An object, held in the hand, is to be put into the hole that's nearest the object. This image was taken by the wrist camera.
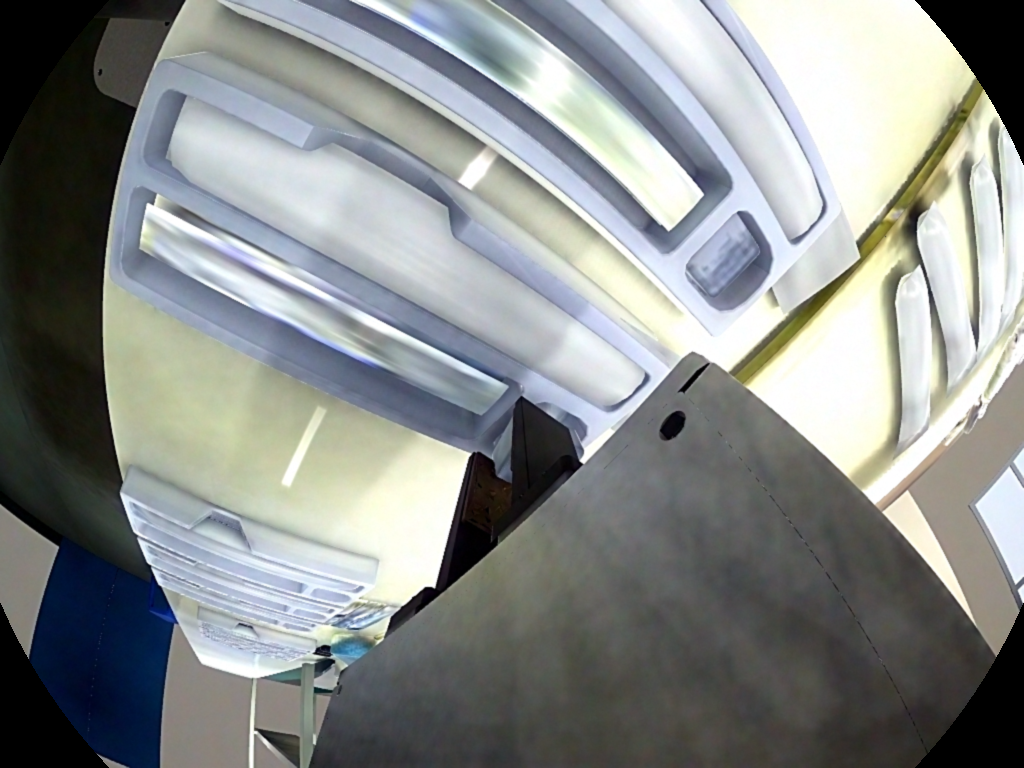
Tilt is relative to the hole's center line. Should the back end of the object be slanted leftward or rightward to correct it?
It should be slanted leftward.
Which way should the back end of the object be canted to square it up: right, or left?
It should be canted left.
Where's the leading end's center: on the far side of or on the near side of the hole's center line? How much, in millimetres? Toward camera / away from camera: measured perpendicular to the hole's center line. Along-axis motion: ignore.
4.3 mm to the near side
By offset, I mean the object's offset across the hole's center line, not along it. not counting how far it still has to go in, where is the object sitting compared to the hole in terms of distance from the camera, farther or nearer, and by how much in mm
nearer, 4.3 mm
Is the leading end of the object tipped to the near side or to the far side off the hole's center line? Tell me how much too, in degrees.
11 degrees to the far side
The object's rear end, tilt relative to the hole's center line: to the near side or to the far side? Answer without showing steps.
Near side
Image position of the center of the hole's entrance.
(541, 437)
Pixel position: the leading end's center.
(533, 441)
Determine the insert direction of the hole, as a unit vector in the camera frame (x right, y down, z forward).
[-0.13, -0.65, 0.74]
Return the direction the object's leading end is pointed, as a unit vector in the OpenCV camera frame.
[-0.14, -0.49, 0.86]
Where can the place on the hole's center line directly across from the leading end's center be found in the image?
(543, 445)
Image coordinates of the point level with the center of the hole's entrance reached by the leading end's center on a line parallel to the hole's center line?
(531, 434)
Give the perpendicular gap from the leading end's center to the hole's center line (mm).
6.0
